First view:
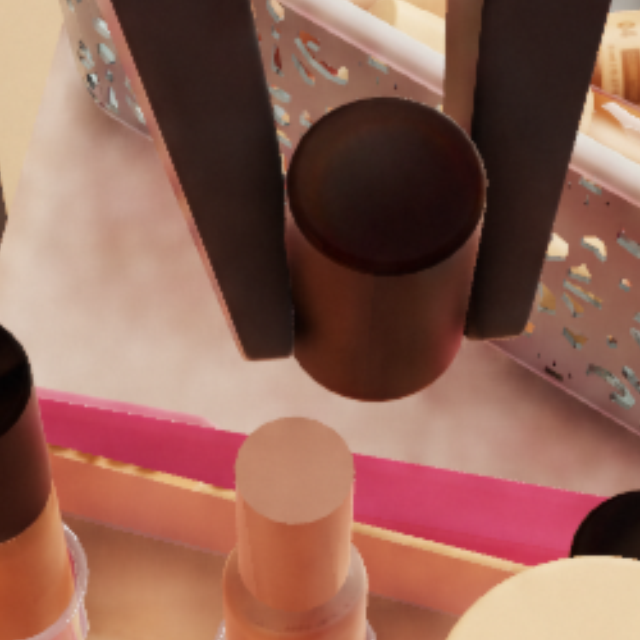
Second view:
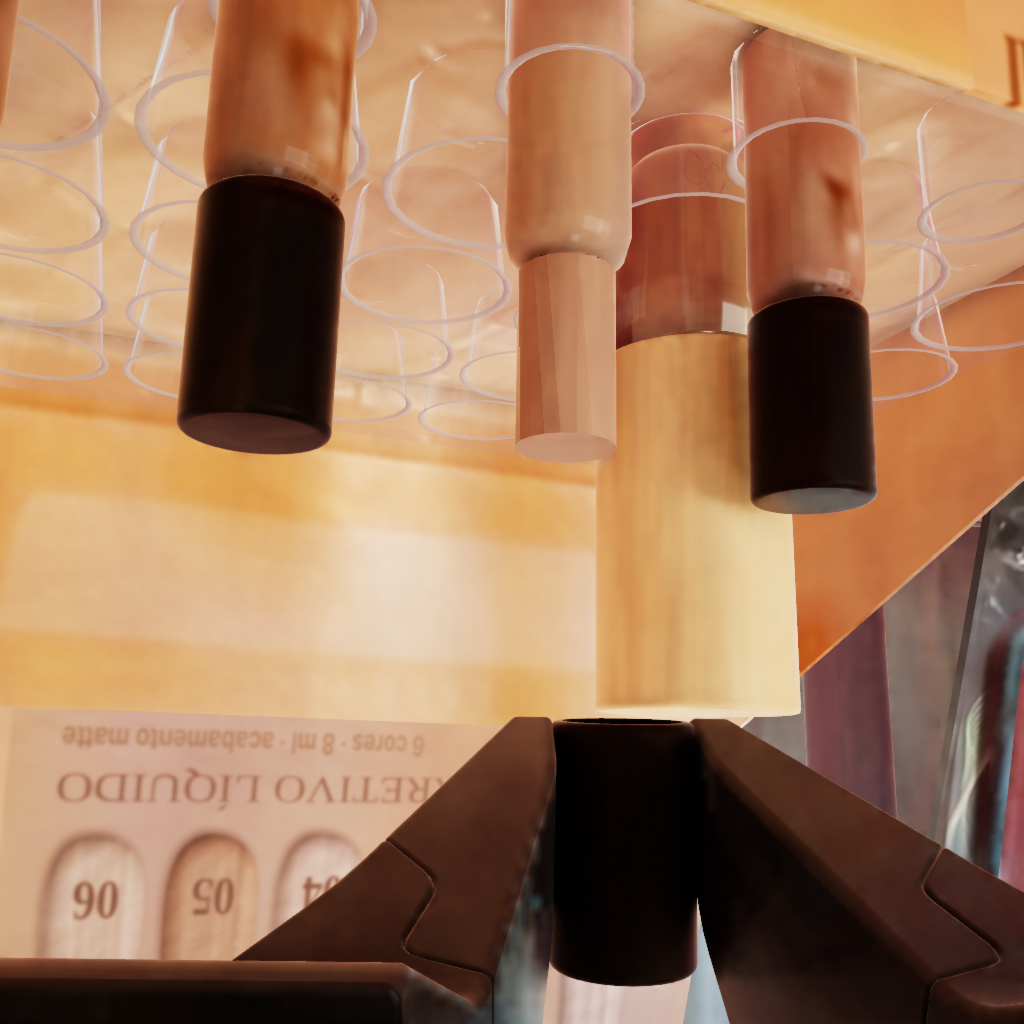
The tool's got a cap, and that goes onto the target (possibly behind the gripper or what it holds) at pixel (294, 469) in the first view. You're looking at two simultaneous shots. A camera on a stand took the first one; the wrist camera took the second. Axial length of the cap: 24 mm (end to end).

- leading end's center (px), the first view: (373, 322)
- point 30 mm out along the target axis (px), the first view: (296, 307)
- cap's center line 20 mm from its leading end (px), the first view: (386, 209)
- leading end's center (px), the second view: (622, 721)
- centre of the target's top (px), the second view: (565, 448)
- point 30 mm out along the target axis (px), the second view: (562, 731)
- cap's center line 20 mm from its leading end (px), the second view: (623, 925)
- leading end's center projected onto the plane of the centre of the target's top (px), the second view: (620, 453)
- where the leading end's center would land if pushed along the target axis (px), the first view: (363, 476)
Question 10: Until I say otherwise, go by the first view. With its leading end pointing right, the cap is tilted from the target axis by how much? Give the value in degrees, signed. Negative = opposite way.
-1
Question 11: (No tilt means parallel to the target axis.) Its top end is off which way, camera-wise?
Toward the camera.
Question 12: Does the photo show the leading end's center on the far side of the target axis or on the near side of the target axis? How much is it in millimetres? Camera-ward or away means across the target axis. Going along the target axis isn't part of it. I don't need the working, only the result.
near side, 0.4 mm
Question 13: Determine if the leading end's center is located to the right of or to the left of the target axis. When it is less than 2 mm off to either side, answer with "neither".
right
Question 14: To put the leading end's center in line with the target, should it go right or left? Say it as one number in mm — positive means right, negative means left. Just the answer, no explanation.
-6.3
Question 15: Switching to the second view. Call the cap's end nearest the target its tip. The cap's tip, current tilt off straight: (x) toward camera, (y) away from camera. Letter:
x
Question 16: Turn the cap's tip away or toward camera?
away
